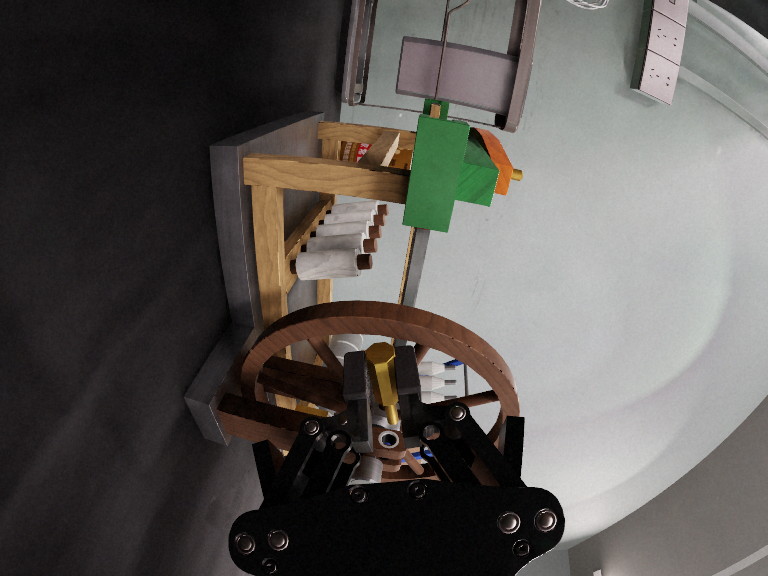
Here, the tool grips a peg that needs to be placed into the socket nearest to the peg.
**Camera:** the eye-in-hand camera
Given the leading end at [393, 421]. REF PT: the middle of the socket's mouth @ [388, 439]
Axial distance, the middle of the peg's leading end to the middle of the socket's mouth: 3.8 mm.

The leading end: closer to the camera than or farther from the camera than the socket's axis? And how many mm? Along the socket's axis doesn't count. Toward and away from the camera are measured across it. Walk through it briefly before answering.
Leading end at [393, 421], socket at [388, 439]
Gap along the axis ≈ 3.8 mm
Pushed straight in, it lands at [392, 425]
Its miss has a component of 14.3 px farther from the camera
Scale that way ≈ 1.88 px/mm
Offset = 14.3 / 1.88 = 7.6 mm
=> 7.6 mm farther

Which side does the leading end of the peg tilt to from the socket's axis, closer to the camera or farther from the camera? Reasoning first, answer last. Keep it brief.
Leading end at [393, 421]
30 mm back along its center line: [385, 380]
If it were straight, that would be at [401, 377]
The difference has a component of 4.7 px closer to the camera
At about 2.01 px/mm, that's 4.7 / 2.01 = 2.3 mm
Its back end leans asin(2.3 / 30) = 4° that way, so its leading end points farther from the camera
=> farther

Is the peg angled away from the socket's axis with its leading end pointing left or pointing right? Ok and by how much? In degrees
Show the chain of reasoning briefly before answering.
Leading end at [393, 421]
30 mm back along its center line: [385, 380]
If it were straight, that would be at [401, 377]
The difference has a component of 15.4 px left
At about 2.67 px/mm, that's 15.4 / 2.67 = 5.8 mm
Its back end leans asin(5.8 / 30) = 11° that way, so its leading end points right
=> 11 degrees right

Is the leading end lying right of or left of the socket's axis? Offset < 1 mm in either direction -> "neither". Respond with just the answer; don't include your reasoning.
neither
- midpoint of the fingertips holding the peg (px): [381, 361]
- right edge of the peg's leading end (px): [398, 421]
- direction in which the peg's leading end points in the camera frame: [0.12, 0.79, 0.60]
